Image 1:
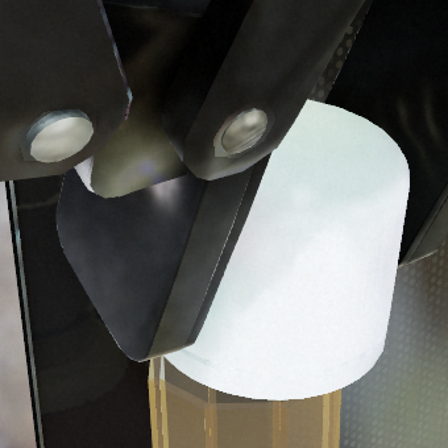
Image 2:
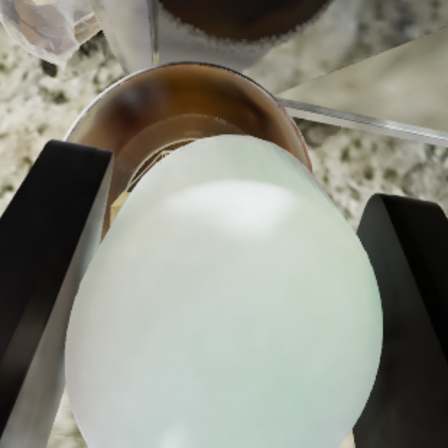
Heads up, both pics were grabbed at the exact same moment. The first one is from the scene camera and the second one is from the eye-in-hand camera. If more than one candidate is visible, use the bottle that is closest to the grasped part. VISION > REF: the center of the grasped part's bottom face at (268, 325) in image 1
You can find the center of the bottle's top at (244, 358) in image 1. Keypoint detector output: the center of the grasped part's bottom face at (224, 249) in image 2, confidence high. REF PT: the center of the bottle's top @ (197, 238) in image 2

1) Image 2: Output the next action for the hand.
Tilt the grasped part's back end 2.3 deg right and 7.5 deg up in the image, pivoting on its leading end. Shift the grasped part 3.5 mm left and 0.9 mm up in the image. Then slide it straight on.
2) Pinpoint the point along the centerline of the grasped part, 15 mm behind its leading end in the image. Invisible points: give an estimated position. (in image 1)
(275, 221)
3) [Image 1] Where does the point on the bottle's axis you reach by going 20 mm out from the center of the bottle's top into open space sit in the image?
(241, 211)
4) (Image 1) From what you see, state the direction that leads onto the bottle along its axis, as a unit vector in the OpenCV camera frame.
[0.00, 0.82, 0.57]
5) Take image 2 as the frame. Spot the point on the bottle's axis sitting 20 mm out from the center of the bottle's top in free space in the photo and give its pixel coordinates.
(208, 269)
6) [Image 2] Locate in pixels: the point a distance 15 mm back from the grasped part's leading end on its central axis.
(233, 293)
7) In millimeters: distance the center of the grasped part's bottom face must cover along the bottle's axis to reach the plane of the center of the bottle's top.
3.9 mm
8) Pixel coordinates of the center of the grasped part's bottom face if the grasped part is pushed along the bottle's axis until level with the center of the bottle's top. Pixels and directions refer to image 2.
(221, 244)
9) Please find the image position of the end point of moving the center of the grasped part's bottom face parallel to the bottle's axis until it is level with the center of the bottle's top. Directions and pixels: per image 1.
(268, 351)
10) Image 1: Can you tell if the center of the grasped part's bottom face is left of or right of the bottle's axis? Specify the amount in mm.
3.1 mm right
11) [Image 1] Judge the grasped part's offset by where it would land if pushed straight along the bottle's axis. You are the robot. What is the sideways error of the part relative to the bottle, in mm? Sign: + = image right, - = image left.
+3.1 mm
